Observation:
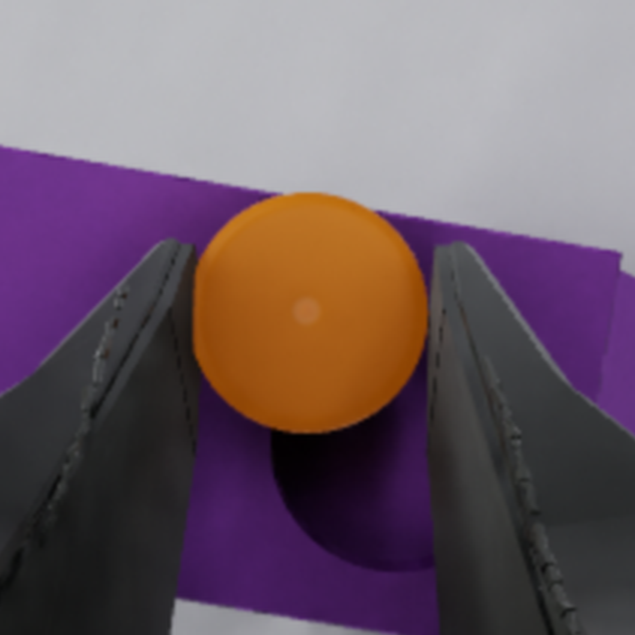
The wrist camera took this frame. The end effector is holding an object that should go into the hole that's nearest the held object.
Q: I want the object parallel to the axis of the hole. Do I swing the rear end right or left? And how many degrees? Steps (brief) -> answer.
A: Leading end at [312, 315]
10 mm back along its center line: [307, 311]
If it were straight, that would be at [312, 317]
The difference has a component of 5.8 px left
At about 11.62 px/mm, that's 5.8 / 11.62 = 0.5 mm
Its rear end leans asin(0.5 / 10) = 3° that way, so its leading end points right
Final answer: Right, 3°
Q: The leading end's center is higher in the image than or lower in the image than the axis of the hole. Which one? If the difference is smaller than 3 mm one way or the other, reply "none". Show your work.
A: Leading end at [312, 315], hole at [397, 442]
Gap along the axis ≈ 2.2 mm
Pushed straight in, it lands at [312, 315]
Its miss has a component of 127.7 px up in the image
Scale that way ≈ 10.81 px/mm
Offset = 127.7 / 10.81 = 11.8 mm
Final answer: Higher
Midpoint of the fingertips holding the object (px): [310, 227]
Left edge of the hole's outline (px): [269, 443]
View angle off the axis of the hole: 6°
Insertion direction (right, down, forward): [-0.03, 0.07, 1.00]
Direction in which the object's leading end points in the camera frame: [0.02, 0.12, 0.99]
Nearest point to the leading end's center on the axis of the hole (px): [398, 444]
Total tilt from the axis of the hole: 4°
